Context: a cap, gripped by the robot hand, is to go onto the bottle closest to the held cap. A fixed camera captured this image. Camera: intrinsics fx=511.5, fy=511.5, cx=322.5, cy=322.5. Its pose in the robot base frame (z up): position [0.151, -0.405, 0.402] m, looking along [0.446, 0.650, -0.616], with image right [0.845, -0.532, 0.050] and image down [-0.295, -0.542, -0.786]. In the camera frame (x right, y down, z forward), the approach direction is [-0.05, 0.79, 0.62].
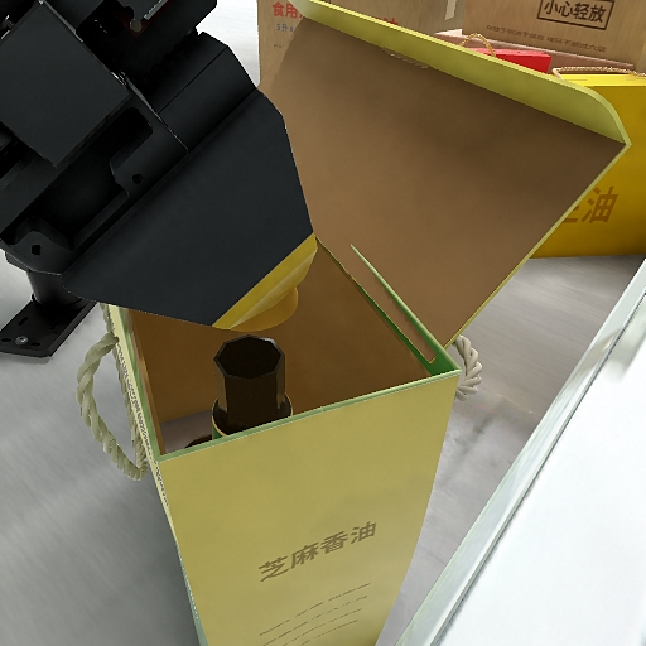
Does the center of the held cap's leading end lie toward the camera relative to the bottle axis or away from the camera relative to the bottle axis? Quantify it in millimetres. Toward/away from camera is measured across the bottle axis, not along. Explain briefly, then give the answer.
Lower end at (252, 302), bottle at (249, 356)
Gap along the axis ≈ 26.3 mm
Pushed straight on, it lands at (254, 355)
Its miss has a component of 0.7 px away from the camera
Scale that way ≈ 1.66 px/mm
Offset = 0.7 / 1.66 = 0.4 mm
So: 0.4 mm away

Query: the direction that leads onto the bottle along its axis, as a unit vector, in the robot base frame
[0.00, 0.00, -1.00]

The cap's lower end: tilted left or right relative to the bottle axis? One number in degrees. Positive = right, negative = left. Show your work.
Lower end at (252, 302)
10 mm back along its center line: (249, 280)
If it were straight, that would be at (251, 280)
The difference has a component of 1.7 px left
At about 2.82 px/mm, that's 1.7 / 2.82 = 0.6 mm
Its upper end leans asin(0.6 / 10) = 3° that way, so its lower end points right
So: 3
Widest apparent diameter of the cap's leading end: 92 px
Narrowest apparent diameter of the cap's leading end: 54 px
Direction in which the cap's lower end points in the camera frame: [0.01, 0.78, 0.62]
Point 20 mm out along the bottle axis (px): (247, 317)
